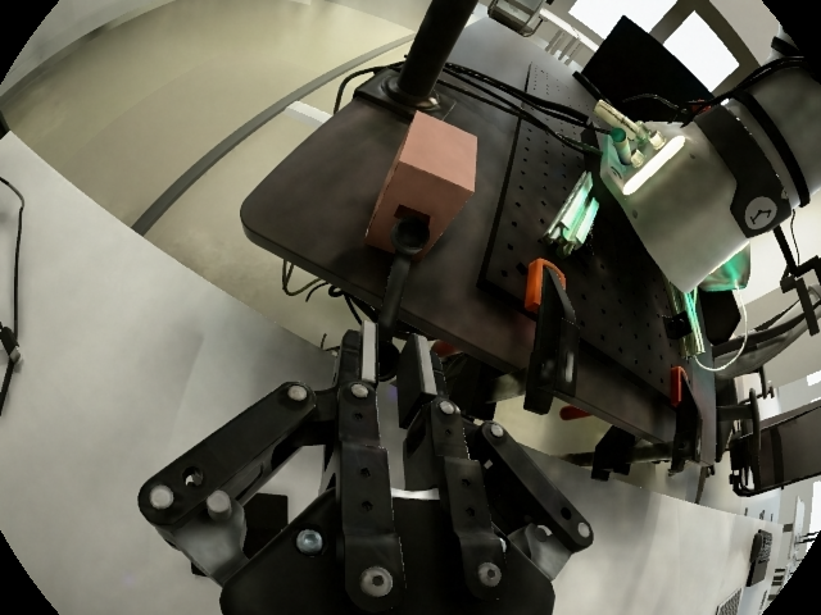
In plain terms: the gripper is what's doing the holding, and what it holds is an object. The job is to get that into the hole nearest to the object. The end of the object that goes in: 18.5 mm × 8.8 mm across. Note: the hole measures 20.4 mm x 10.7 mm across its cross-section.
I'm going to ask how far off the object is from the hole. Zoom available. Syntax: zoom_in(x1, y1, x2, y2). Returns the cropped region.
zoom_in(320, 190, 490, 360)
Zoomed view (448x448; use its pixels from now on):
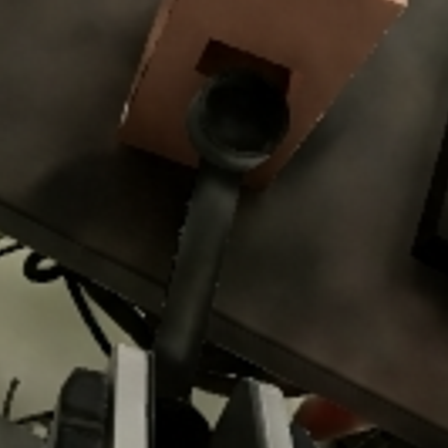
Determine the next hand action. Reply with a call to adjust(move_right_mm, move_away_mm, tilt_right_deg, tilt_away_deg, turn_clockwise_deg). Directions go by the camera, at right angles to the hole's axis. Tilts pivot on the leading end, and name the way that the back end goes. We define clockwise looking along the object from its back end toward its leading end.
adjust(0.0, 0.1, 0, -15, -2)
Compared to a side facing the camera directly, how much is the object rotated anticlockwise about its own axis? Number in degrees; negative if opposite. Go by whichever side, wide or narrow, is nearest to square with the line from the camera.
-14
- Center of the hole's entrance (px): (248, 72)
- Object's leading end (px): (247, 77)
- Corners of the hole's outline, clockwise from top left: (209, 37), (306, 75), (285, 105), (192, 70)
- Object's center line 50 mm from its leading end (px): (191, 320)
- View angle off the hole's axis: 48°
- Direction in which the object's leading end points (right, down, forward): [0.21, -0.96, 0.21]
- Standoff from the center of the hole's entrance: 1 mm
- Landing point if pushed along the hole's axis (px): (249, 72)
